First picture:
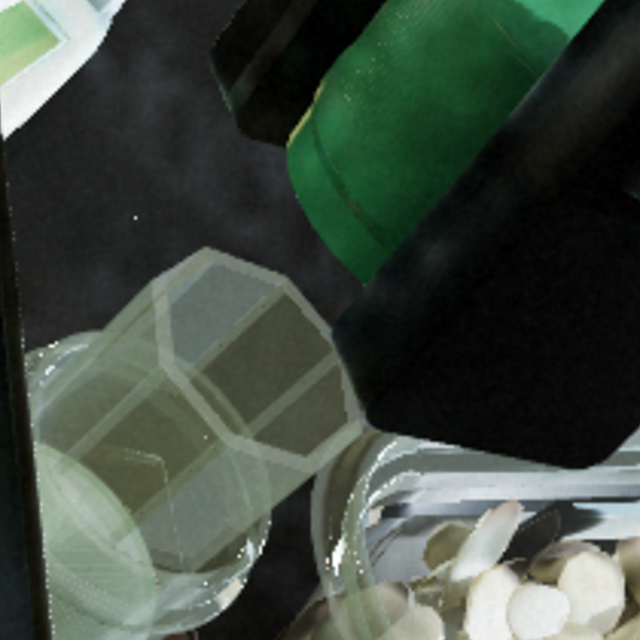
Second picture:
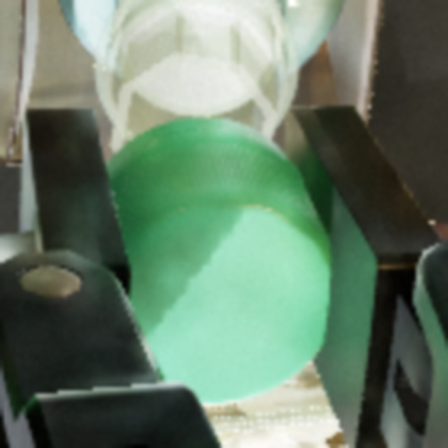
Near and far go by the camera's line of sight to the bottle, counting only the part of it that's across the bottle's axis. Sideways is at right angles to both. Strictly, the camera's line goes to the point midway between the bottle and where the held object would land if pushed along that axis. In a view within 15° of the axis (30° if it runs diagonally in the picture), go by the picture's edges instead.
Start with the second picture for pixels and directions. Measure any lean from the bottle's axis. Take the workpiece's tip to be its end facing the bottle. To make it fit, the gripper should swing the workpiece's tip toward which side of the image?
Right
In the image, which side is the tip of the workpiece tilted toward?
Left
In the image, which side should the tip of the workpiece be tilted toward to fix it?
Right
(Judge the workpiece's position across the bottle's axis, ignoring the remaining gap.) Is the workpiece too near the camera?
No
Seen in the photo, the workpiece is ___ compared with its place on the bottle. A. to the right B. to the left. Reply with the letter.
A
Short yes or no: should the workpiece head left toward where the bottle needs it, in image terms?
Yes
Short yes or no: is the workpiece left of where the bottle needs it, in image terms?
No
